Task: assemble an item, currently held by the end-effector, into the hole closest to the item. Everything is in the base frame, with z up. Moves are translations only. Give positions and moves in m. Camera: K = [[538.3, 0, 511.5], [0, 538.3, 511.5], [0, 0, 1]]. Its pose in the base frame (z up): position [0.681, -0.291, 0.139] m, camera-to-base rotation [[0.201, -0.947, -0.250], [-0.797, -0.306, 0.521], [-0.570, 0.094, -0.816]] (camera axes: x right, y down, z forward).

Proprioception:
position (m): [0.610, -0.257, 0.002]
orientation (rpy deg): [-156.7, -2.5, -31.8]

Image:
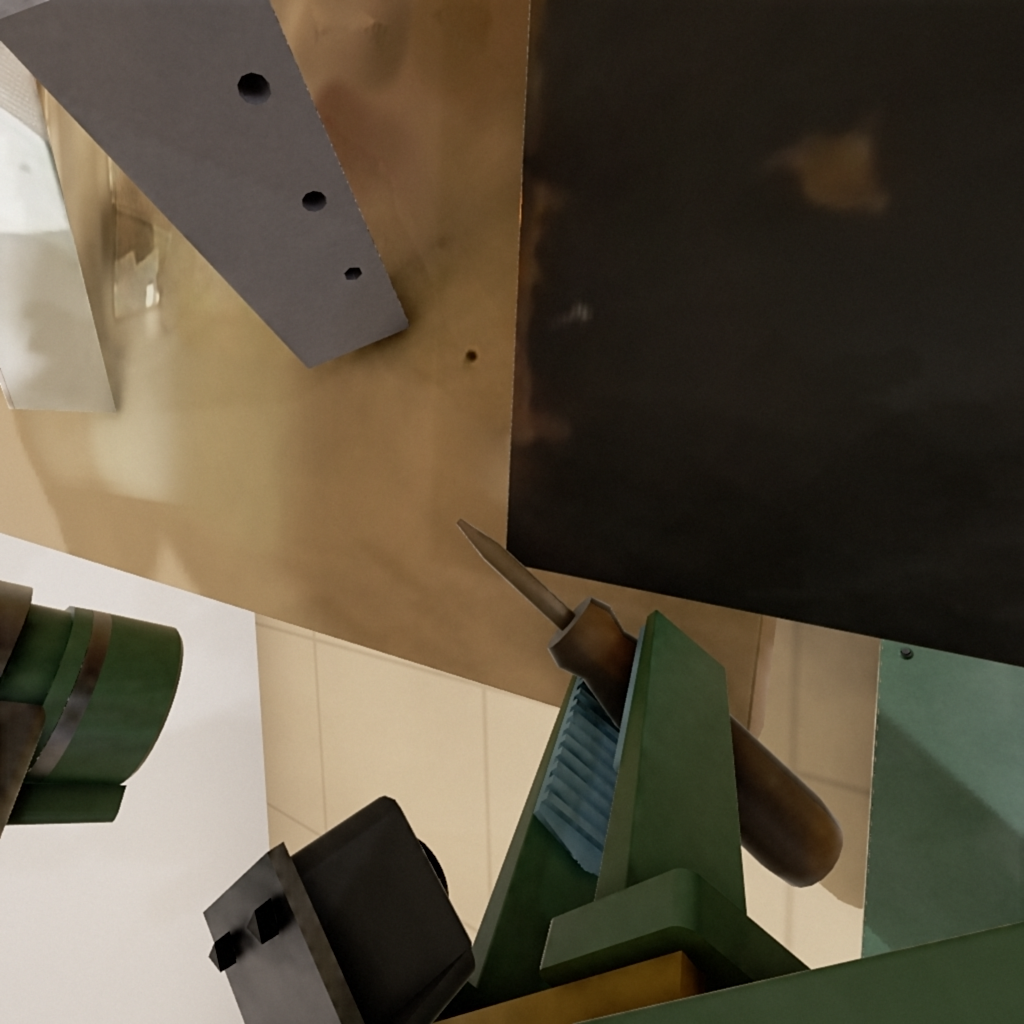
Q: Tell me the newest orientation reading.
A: [-156.7, -2.5, -31.8]
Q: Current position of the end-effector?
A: [0.610, -0.257, 0.002]
